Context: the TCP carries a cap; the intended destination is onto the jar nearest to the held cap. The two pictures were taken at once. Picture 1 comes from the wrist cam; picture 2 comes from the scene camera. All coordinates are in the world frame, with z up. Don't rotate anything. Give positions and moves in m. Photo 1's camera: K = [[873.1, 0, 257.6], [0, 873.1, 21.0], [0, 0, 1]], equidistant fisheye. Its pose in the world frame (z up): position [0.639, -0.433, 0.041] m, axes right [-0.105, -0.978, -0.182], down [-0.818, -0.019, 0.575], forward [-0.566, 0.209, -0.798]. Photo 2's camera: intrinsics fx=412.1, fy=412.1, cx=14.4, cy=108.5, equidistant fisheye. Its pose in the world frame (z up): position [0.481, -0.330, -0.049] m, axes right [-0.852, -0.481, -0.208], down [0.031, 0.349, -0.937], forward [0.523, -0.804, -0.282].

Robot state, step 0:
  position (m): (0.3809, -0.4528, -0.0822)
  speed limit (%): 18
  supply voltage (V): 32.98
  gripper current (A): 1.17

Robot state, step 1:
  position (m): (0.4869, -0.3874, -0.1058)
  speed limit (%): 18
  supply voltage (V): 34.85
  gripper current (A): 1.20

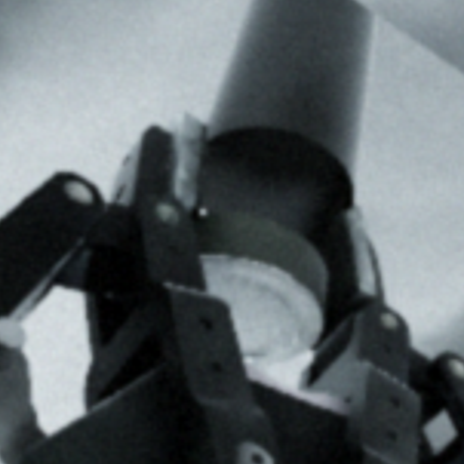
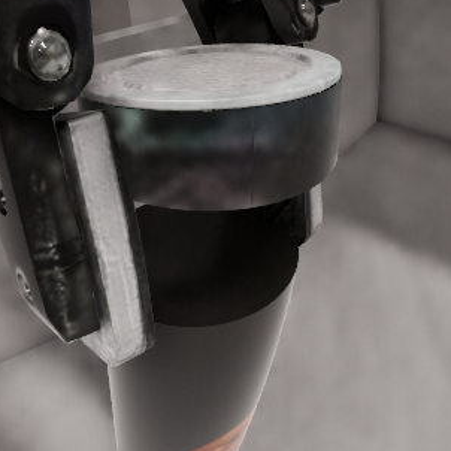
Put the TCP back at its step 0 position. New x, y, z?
(0.3809, -0.4528, -0.0822)

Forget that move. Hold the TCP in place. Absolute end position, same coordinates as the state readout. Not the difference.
(0.4869, -0.3874, -0.1058)

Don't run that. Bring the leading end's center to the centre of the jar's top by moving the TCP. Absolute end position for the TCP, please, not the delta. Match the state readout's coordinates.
(0.4899, -0.3913, -0.1292)
